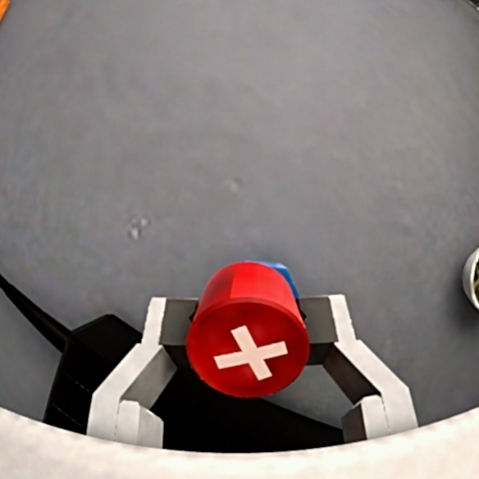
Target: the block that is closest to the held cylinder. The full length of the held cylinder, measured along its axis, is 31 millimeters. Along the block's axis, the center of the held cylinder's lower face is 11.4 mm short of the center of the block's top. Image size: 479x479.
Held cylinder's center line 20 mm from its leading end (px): (247, 333)
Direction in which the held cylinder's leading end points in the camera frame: [-0.09, -0.16, 0.98]
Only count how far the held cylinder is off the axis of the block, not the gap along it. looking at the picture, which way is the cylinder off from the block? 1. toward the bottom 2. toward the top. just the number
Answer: 2
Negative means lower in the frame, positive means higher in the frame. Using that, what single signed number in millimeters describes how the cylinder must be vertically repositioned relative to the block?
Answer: -1.9 mm
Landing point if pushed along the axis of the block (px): (248, 298)
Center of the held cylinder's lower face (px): (248, 304)
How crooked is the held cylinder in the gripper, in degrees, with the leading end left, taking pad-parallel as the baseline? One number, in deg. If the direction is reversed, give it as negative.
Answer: 0.0
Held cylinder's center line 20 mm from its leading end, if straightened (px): (247, 318)
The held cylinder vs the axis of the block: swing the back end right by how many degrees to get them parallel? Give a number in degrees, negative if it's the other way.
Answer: -0.2
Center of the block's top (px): (261, 303)
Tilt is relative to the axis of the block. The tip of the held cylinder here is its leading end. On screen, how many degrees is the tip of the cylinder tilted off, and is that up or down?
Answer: 12.7°, up
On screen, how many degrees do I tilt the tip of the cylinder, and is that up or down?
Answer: 12.7°, down
